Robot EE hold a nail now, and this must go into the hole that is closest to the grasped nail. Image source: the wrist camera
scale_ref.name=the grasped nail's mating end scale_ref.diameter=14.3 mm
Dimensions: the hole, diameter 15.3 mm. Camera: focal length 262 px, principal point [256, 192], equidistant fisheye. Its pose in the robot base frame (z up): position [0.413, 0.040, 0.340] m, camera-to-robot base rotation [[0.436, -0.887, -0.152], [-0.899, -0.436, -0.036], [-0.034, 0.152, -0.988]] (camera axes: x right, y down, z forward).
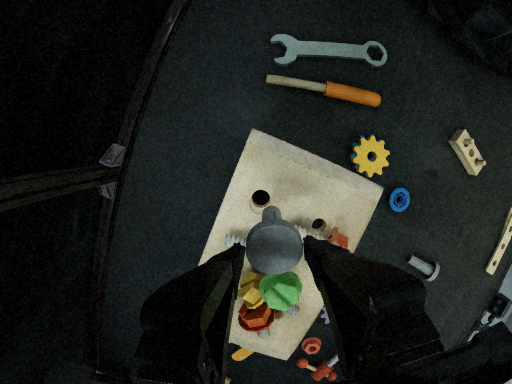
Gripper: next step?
Tilt the nail's tail end 9.2° up in the image, pivoting on its leading end. Shift the nail 8.5 mm left and 7.2 mm up in the image. Then slide it straight in.
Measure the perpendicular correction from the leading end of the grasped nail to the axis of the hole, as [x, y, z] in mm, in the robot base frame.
[2.8, 10.7, 0.0]
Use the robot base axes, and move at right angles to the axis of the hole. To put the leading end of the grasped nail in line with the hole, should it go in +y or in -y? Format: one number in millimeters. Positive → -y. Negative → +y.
-10.7
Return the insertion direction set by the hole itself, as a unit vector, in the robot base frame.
[0.00, 0.00, -1.00]
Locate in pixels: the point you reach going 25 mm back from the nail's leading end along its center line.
[272, 228]
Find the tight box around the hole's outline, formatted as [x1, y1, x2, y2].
[251, 189, 269, 208]
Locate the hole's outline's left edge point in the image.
[251, 198]
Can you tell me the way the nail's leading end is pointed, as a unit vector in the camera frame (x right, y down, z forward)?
[0.02, -0.31, 0.95]
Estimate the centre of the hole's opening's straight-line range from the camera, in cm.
21.6 cm
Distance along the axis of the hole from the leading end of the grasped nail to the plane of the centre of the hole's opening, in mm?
Can't tell exactly when looking along the axis: about 18 to 41 mm. A side view would settle it.
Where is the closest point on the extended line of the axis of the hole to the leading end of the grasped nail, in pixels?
[260, 204]
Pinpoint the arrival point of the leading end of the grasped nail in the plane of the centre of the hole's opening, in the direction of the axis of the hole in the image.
[270, 207]
